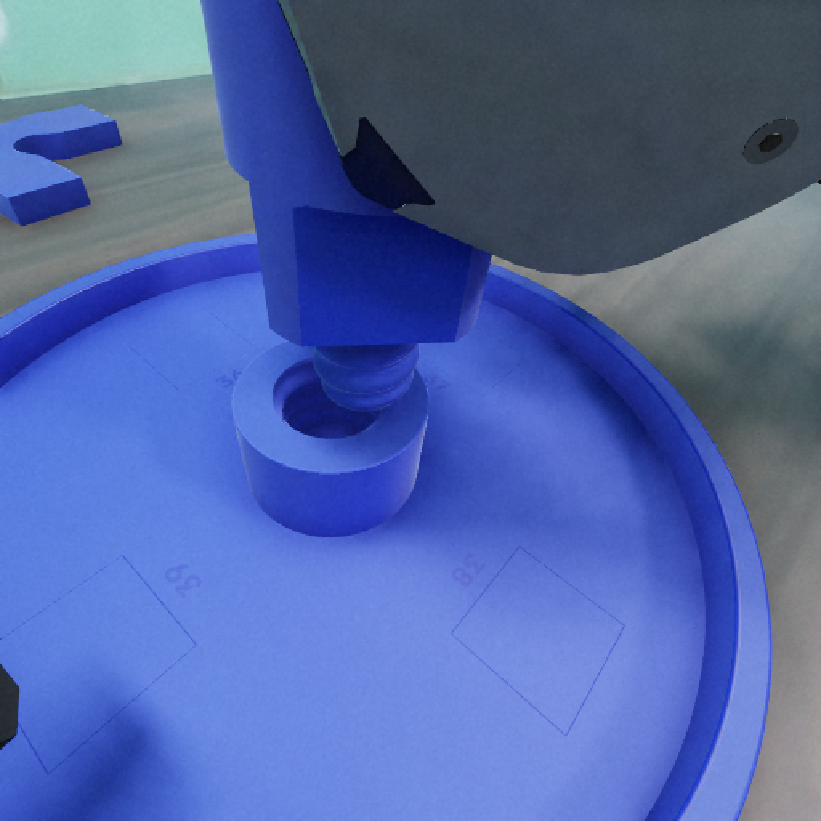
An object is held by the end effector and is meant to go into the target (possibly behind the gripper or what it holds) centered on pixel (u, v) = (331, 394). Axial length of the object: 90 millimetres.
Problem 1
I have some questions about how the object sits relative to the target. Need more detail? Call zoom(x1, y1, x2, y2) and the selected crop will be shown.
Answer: zoom(150, 130, 520, 500)
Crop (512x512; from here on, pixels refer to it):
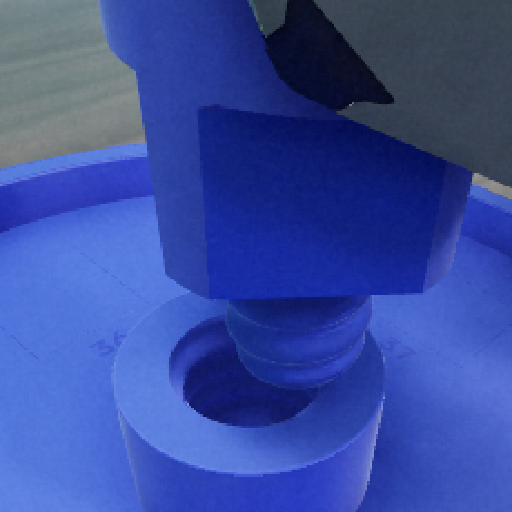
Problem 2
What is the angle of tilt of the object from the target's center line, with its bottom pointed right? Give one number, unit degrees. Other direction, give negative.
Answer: 0
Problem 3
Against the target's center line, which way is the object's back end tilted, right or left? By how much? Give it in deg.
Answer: 0 deg
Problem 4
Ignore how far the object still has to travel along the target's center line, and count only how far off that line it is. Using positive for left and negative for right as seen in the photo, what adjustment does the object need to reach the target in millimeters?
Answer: +6.9 mm
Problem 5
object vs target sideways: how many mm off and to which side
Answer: 6.9 mm, right
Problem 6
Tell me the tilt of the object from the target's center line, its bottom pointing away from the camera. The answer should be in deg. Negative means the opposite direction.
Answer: -1
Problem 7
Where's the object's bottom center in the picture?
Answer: (294, 355)
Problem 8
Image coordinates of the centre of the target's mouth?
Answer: (251, 365)
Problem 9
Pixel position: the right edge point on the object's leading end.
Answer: (349, 356)
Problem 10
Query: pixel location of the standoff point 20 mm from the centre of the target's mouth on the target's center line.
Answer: (249, 264)
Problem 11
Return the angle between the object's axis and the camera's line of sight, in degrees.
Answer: 46
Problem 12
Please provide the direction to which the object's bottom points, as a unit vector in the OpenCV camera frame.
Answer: [-0.09, 0.69, 0.72]
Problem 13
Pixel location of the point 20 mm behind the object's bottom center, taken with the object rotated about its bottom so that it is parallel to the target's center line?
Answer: (299, 253)
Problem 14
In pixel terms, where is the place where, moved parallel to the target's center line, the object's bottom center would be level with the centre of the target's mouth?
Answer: (294, 362)
